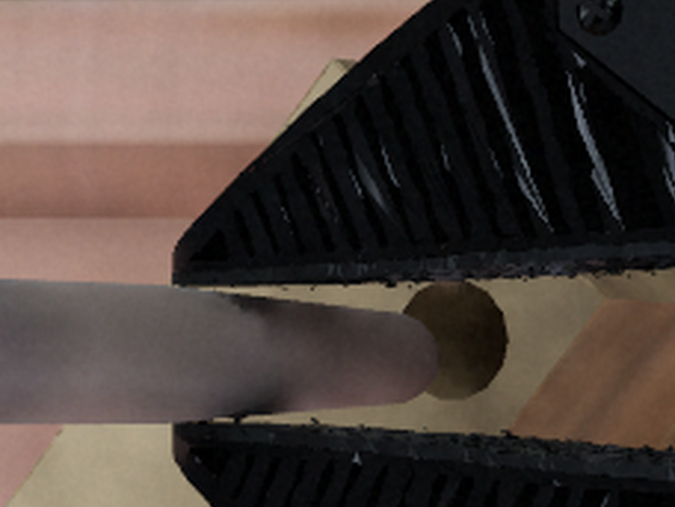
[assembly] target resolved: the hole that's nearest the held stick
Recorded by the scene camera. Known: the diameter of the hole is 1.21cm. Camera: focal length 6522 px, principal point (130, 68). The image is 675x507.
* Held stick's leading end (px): (411, 358)
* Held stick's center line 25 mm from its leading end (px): (305, 356)
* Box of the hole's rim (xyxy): [396, 279, 507, 399]
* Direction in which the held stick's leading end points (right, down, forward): [0.43, 0.05, 0.90]
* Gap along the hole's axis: 14 mm
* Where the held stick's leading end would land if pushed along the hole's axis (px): (467, 360)
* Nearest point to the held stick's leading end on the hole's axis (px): (396, 337)

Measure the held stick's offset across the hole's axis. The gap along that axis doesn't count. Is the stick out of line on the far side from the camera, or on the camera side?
On the camera side, 2 mm.

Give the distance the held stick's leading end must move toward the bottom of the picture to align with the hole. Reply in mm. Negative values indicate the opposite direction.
-2

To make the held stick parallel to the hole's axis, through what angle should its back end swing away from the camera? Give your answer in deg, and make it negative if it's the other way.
0.4
